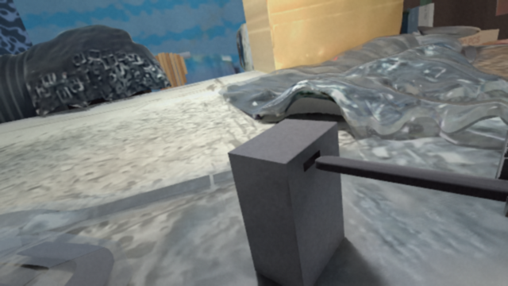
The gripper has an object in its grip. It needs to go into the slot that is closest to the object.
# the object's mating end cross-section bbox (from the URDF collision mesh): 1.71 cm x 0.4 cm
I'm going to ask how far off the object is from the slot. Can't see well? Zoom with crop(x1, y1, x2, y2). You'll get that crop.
crop(220, 20, 450, 250)
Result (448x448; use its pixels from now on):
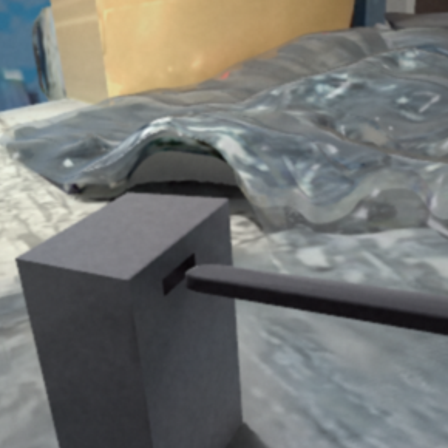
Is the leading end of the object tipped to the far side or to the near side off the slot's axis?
near side
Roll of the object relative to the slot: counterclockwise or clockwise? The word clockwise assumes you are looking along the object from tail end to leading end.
clockwise
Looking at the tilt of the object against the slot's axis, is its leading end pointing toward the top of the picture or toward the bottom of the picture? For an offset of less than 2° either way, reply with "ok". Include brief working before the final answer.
Leading end at (190, 274)
50 mm back along its center line: (416, 310)
If it were straight, that would be at (414, 313)
The difference has a component of 2.9 px toward the top of the picture
At about 4.83 px/mm, that's 2.9 / 4.83 = 0.6 mm
Its tail end leans asin(0.6 / 50) = 1° that way, so its leading end points toward the bottom of the picture
=> ok
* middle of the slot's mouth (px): (179, 273)
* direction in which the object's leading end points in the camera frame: [-0.81, -0.11, 0.57]
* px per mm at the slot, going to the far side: 1.7
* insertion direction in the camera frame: [-0.76, -0.11, 0.65]
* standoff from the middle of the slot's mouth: 3.3 mm
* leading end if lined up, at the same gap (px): (190, 275)
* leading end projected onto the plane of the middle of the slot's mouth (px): (179, 273)
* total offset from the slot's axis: 0.3 mm
